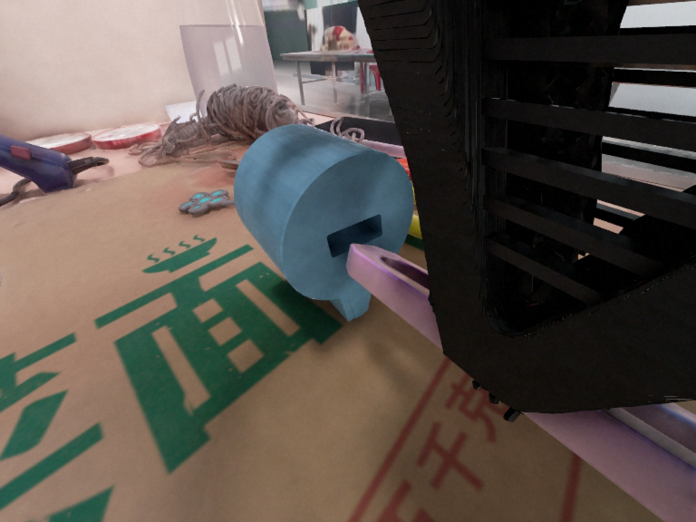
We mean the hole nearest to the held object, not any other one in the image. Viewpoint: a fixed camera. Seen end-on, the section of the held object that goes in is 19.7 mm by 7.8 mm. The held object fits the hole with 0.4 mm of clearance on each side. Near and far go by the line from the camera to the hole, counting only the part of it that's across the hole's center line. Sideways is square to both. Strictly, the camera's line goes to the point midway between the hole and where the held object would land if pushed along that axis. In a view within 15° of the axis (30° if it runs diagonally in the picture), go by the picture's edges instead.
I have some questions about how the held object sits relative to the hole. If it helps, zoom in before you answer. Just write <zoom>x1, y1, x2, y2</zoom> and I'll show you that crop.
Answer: <zoom>290, 170, 450, 330</zoom>
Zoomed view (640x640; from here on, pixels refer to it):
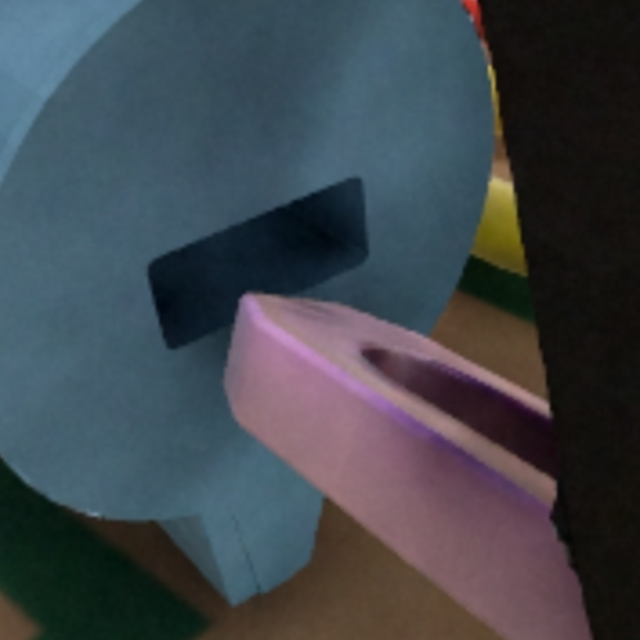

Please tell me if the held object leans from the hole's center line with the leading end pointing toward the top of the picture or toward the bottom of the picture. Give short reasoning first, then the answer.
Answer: Leading end at (279, 342)
20 mm back along its center line: (476, 466)
If it were straight, that would be at (467, 496)
The difference has a component of 29.3 px toward the top of the picture
At about 15.94 px/mm, that's 29.3 / 15.94 = 1.8 mm
Its back end leans asin(1.8 / 20) = 5° that way, so its leading end points toward the bottom of the picture
Answer: down

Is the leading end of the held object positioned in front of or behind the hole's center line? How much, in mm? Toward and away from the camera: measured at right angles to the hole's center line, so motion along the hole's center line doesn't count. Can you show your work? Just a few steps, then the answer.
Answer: Leading end at (279, 342), hole at (266, 261)
Gap along the axis ≈ 3.7 mm
Pushed straight in, it lands at (250, 319)
Its miss has a component of 22.5 px away from the viewer
Scale that way ≈ 8.76 px/mm
Offset = 22.5 / 8.76 = 2.6 mm
Answer: behind, 2.6 mm

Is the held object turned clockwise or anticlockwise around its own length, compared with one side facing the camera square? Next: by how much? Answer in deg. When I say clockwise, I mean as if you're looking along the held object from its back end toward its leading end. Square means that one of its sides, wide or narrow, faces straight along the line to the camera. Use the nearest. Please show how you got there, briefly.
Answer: Across its leading end, its midline runs from (263, 389) to (294, 294)
Square to the camera, that would run from (252, 385) to (306, 299)
So it's rolled about 20° anticlockwise
Answer: anticlockwise, 20°

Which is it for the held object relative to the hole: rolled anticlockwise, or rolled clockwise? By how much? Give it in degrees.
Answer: clockwise, 29°

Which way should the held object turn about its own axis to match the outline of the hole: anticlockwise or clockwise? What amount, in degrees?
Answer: anticlockwise, 29°

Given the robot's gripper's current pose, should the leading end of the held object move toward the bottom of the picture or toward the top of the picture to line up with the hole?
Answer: up

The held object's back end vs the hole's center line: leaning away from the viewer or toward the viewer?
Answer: toward

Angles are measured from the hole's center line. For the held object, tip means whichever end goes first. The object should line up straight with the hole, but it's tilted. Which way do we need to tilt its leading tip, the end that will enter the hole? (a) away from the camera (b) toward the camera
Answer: b
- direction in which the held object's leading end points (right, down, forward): [-0.59, -0.40, 0.70]
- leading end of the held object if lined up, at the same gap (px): (296, 284)
